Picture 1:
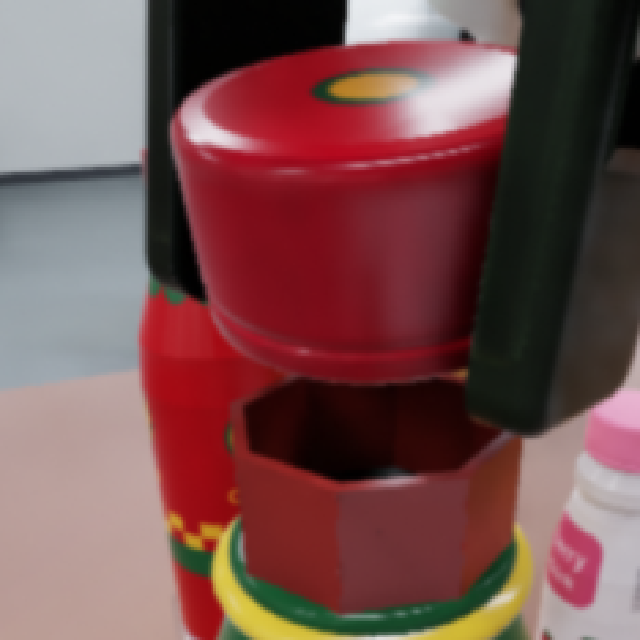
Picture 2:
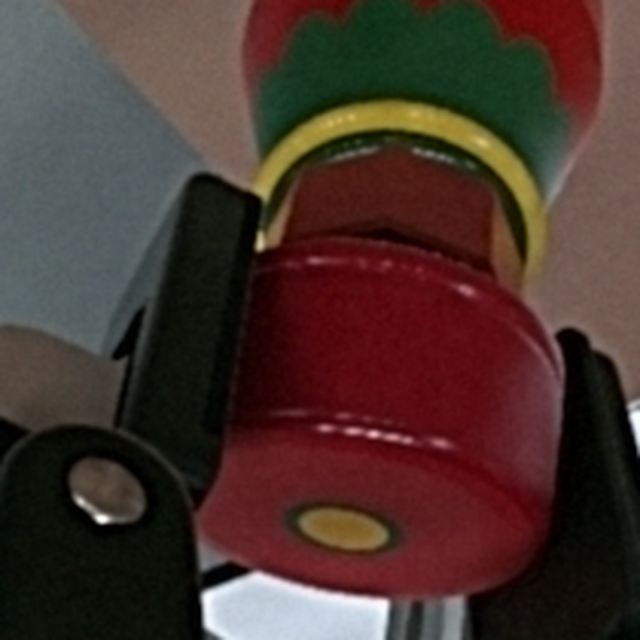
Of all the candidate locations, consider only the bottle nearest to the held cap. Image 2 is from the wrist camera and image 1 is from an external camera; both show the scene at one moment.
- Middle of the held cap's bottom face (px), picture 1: (389, 288)
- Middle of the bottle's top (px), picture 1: (372, 416)
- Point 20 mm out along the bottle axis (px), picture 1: (371, 211)
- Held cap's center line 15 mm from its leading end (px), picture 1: (376, 133)
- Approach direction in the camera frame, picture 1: [-0.01, 0.86, 0.51]
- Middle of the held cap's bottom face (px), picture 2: (376, 354)
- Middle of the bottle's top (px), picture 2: (381, 328)
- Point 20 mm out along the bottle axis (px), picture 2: (359, 468)
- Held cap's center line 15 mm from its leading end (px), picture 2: (350, 491)
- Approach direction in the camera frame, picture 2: [0.08, -0.51, 0.86]
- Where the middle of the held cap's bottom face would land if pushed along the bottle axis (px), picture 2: (387, 281)
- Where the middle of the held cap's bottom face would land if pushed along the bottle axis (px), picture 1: (389, 390)
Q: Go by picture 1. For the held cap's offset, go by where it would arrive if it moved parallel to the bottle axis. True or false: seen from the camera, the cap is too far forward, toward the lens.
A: False
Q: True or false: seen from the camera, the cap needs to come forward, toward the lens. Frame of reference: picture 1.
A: True
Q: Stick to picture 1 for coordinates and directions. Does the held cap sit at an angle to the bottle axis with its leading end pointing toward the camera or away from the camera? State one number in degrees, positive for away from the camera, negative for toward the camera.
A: 11
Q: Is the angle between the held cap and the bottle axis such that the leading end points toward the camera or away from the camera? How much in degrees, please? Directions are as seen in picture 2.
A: Toward, 12 deg
